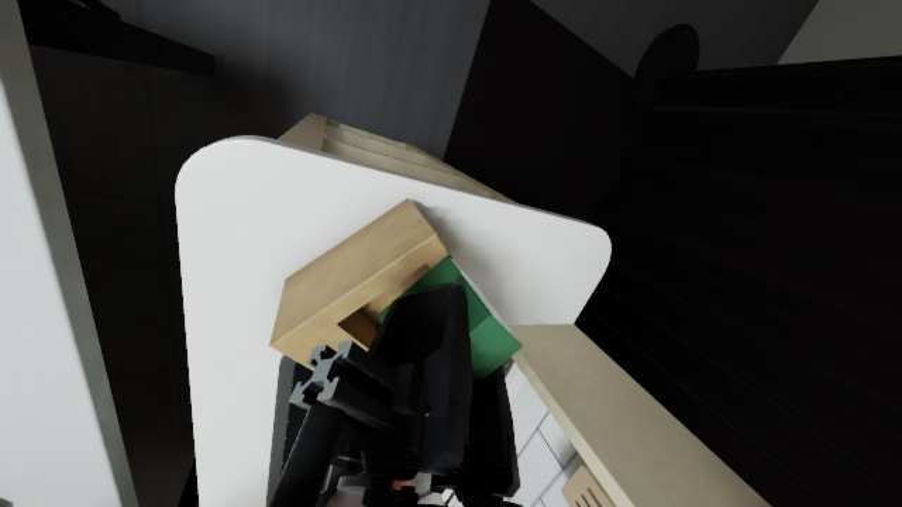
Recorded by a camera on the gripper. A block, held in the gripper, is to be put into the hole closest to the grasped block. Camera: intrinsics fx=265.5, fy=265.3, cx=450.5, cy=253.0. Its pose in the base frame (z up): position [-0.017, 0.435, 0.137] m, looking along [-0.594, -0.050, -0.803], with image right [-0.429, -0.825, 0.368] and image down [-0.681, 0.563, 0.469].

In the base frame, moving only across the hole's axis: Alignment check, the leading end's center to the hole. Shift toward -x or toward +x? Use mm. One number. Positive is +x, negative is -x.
1
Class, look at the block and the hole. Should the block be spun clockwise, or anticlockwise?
clockwise
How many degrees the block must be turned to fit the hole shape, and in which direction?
8° clockwise
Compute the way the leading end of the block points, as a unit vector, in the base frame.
[0.01, -0.01, -1.00]
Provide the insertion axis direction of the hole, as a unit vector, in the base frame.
[0.00, 0.00, -1.00]
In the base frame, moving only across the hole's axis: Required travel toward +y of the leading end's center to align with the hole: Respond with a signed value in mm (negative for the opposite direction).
14
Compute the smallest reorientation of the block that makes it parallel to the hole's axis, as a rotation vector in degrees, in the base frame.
[0, 1, 0]
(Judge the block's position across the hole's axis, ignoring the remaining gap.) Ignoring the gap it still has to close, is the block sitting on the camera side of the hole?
Yes
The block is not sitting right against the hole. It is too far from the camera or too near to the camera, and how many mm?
Too near to the camera, by 2 mm.
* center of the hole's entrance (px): (402, 314)
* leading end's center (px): (430, 299)
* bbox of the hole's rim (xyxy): [336, 262, 457, 358]
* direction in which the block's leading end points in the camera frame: [-0.37, -0.48, 0.80]
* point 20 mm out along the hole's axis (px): (413, 348)
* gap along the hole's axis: 1 mm
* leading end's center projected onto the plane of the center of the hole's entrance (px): (429, 297)
